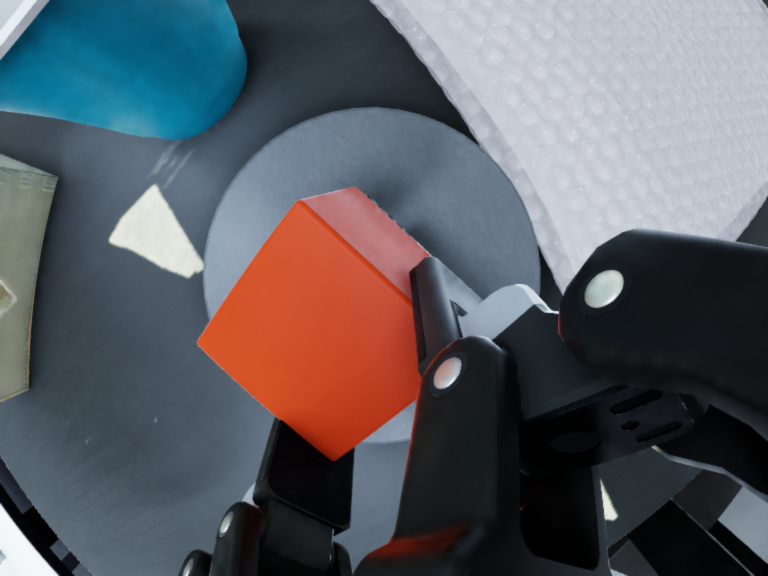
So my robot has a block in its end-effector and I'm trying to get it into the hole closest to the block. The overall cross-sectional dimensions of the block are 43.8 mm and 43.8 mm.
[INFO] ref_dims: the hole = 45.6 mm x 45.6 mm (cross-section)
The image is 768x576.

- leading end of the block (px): [362, 287]
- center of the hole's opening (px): [368, 281]
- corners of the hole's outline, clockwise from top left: [366, 193], [456, 280], [370, 367], [282, 283]
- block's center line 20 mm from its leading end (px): [345, 310]
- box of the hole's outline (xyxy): [282, 193, 456, 367]
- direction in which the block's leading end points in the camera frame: [0.17, -0.31, 0.94]
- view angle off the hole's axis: 6°
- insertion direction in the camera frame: [0.01, -0.10, 0.99]
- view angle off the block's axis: 22°

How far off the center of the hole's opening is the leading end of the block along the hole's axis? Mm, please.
Can't tell exactly when looking along the axis: roughly 18 to 33 mm. A look from the side would settle it.
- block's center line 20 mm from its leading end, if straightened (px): [357, 294]
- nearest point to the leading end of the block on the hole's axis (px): [364, 287]
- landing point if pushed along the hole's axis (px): [366, 281]

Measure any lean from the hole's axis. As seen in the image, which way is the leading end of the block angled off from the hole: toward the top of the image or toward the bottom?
top

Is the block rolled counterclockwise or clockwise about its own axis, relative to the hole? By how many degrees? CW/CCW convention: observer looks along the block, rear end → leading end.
1° counterclockwise

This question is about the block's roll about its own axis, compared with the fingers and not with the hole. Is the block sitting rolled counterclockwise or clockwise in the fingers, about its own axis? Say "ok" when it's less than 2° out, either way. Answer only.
ok

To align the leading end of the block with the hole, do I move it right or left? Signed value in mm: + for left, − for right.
-0.7
